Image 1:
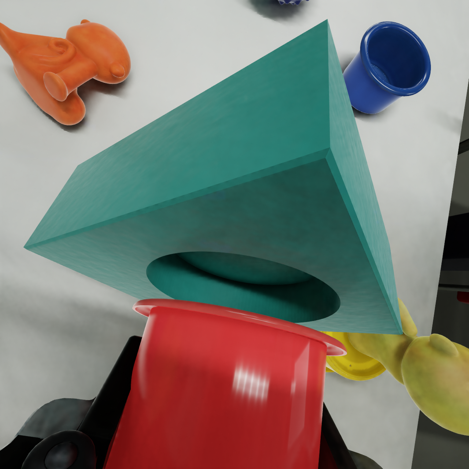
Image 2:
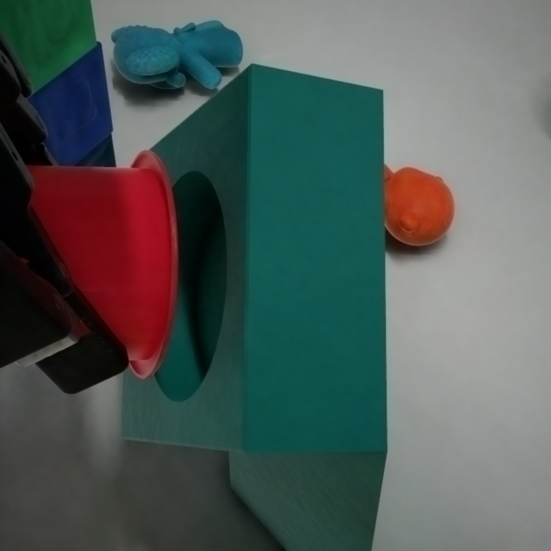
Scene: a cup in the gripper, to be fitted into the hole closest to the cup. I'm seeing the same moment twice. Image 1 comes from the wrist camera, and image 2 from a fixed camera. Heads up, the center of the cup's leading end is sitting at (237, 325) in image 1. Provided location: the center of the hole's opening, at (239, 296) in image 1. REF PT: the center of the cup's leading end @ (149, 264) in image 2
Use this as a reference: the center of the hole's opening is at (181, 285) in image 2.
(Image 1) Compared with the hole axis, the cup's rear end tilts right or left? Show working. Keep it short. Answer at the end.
Leading end at (237, 325)
30 mm back along its center line: (217, 428)
If it were straight, that would be at (220, 431)
The difference has a component of 2.7 px left
At about 3.4 px/mm, that's 2.7 / 3.4 = 0.8 mm
Its rear end leans asin(0.8 / 30) = 2° that way, so its leading end points right
Answer: left
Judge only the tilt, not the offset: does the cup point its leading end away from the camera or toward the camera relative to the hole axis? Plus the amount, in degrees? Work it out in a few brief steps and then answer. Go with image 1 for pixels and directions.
If it were straight, the cup would be seen about 78° from end-on
It's seen about 83° from end-on
Its rear end leans 83 - 78 = 5° away from the camera, so its leading end points toward the camera
Answer: toward, 5°
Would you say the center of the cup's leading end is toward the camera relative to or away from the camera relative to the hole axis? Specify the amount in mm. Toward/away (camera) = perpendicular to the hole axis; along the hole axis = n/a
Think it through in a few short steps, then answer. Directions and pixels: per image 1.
Image 1: leading end at (237, 325), hole at (239, 296)
Image 2: leading end at (149, 264), hole at (181, 285)
Let g be the gap along the axis, d the offset away from image 1's camera, and s the offset to the right in image 1
s ≈ 0.9 mm
In image 1 it looks 9.8 mm out along the axis: 0.95 g + 0.3 d = 9.8
In image 2 it looks -5.9 mm across the axis (down is positive): 0.9 d + 0.44 s = -5.9
Solving: g = 12.5 mm, d = -7.0 mm
Answer: toward, 7.0 mm
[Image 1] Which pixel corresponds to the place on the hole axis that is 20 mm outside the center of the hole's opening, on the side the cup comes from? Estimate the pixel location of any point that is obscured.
(230, 350)
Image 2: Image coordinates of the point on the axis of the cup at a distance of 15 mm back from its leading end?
(101, 263)
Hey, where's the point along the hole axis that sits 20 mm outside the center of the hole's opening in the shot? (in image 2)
(121, 281)
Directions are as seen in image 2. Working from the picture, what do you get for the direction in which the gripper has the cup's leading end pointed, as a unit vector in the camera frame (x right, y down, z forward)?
[0.92, 0.01, 0.38]
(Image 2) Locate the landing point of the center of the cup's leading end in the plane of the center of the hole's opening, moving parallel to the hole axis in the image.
(187, 267)
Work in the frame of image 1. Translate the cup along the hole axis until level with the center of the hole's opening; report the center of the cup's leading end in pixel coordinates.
(242, 291)
